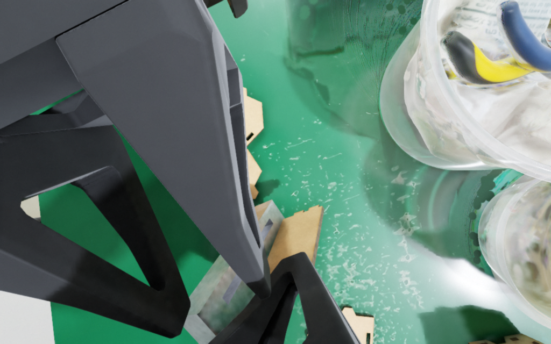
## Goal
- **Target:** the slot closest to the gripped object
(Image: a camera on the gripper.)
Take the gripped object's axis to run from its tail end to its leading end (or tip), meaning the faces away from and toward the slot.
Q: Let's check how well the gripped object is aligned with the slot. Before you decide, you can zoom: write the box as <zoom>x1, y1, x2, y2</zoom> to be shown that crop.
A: <zoom>150, 154, 340, 344</zoom>
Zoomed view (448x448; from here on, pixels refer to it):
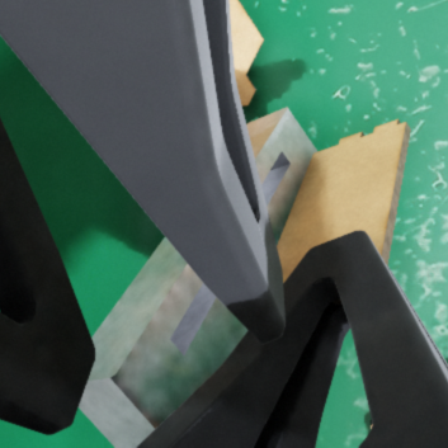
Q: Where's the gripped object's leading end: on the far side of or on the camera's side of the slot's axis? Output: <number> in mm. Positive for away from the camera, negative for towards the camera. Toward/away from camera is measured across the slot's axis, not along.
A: 17.4
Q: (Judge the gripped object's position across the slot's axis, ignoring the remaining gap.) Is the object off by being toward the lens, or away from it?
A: Away from the lens, 17.4 mm.
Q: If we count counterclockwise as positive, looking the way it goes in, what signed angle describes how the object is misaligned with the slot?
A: 2°
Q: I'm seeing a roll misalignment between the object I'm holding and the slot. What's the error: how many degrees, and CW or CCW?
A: 2° CCW
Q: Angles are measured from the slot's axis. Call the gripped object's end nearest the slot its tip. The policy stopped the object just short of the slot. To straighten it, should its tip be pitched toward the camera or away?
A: Its tip should be pitched away from the camera.
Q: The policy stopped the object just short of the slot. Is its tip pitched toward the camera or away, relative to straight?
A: Its tip is pitched toward the camera.
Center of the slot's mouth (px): (241, 234)
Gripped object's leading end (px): (291, 219)
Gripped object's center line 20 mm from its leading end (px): (357, 201)
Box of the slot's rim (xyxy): [169, 150, 290, 356]
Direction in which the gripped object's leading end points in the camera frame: [-0.81, 0.37, 0.45]
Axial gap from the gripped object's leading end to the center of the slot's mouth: 2.2 mm
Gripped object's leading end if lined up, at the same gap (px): (248, 232)
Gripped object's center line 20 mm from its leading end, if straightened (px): (354, 202)
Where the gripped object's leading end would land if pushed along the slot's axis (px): (285, 221)
